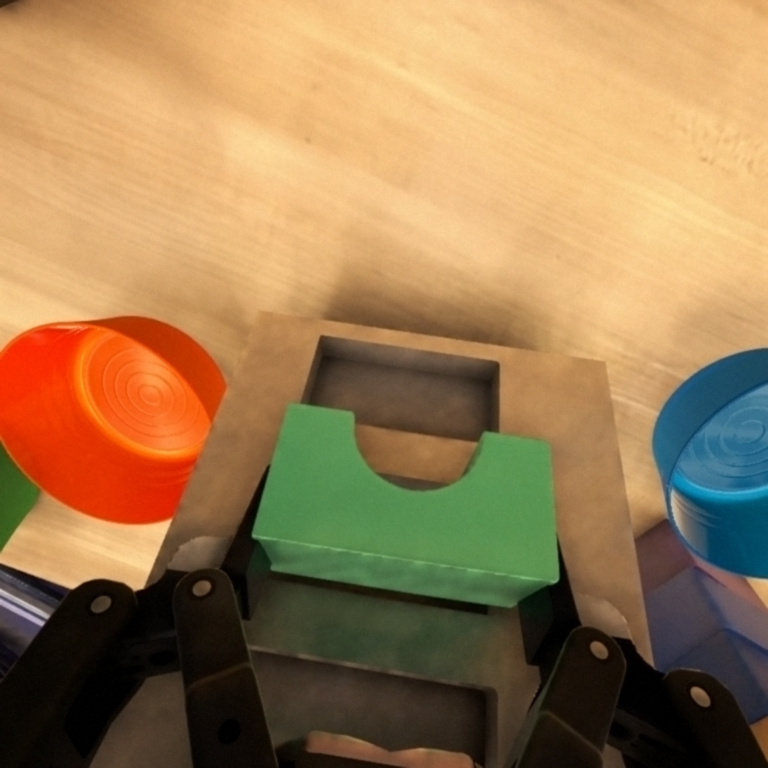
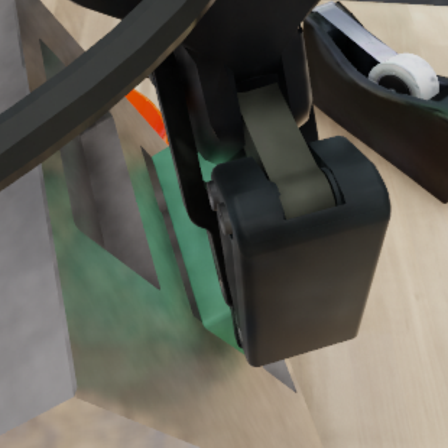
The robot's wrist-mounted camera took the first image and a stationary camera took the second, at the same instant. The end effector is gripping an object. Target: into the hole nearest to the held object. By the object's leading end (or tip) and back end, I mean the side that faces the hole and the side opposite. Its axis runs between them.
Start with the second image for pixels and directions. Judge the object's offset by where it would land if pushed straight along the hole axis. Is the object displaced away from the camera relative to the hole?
No

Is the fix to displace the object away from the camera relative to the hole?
Yes

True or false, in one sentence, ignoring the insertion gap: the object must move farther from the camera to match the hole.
True, it must move farther from the camera.

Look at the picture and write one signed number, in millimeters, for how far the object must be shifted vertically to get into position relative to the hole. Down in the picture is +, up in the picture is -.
-5 mm
